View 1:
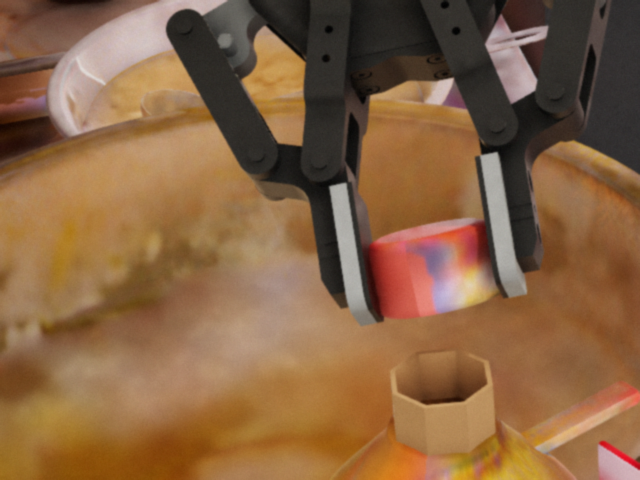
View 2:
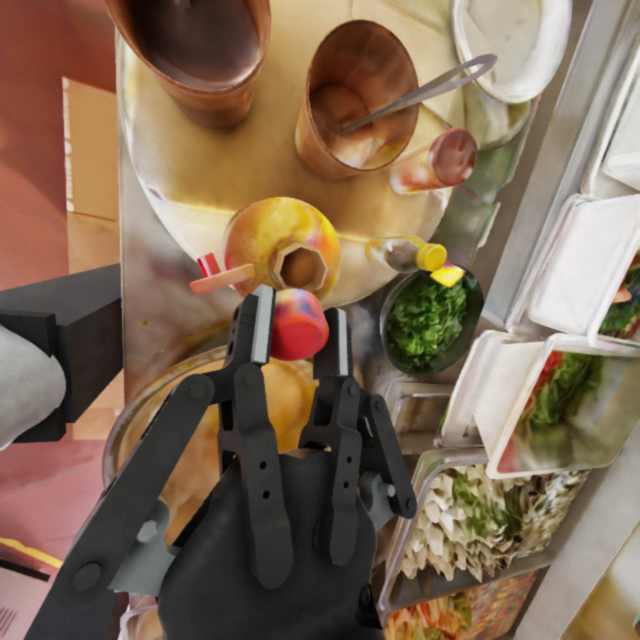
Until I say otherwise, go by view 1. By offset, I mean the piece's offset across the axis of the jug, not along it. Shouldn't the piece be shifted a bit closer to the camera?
Yes
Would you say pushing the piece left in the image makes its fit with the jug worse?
No
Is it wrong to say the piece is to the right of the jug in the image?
No
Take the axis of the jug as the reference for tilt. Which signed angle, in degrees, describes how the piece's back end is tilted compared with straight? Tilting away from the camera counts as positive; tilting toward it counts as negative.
+25°
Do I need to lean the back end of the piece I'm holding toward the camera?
Yes.
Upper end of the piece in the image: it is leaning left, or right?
left
